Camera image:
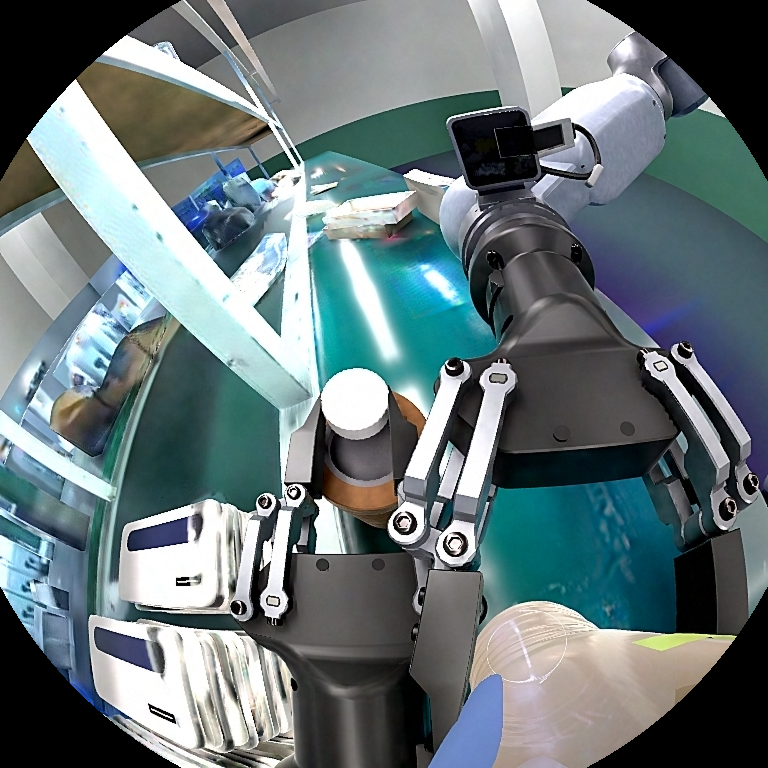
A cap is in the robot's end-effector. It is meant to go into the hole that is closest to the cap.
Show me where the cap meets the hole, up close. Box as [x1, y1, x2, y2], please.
[250, 300, 470, 520]
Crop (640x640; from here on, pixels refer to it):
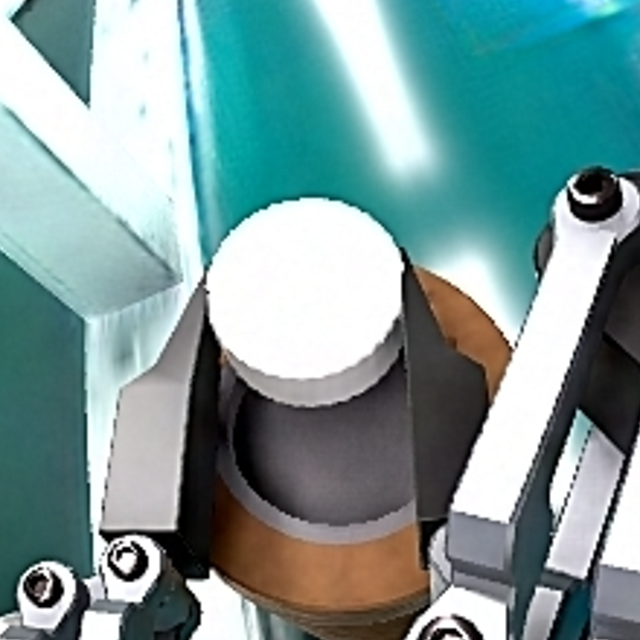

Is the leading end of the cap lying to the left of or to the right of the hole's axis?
Left

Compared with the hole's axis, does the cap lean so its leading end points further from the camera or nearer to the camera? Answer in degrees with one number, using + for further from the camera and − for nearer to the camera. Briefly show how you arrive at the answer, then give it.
If it were straight, the cap would be seen about 28° from end-on
It's seen about 26° from end-on
Its tail end leans 28 - 26 = 2° nearer to the camera, so its leading end points further from the camera
Answer: 2

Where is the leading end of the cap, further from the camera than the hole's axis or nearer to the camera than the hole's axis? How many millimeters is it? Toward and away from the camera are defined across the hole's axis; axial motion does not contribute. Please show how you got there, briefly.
Leading end at (313, 317), hole at (338, 416)
Gap along the axis ≈ 4.1 mm
Pushed straight in, it lands at (314, 327)
Its miss has a component of 90.8 px further from the camera
Scale that way ≈ 4.69 px/mm
Offset = 90.8 / 4.69 = 19.4 mm
Answer: Further, 19.4 mm
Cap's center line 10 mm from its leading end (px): (307, 294)
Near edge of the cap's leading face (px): (323, 406)
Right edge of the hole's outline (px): (450, 402)
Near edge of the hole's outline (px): (352, 525)
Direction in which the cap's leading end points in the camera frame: [0.04, 0.49, 0.87]
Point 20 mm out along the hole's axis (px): (334, 372)
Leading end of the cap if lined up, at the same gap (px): (338, 407)
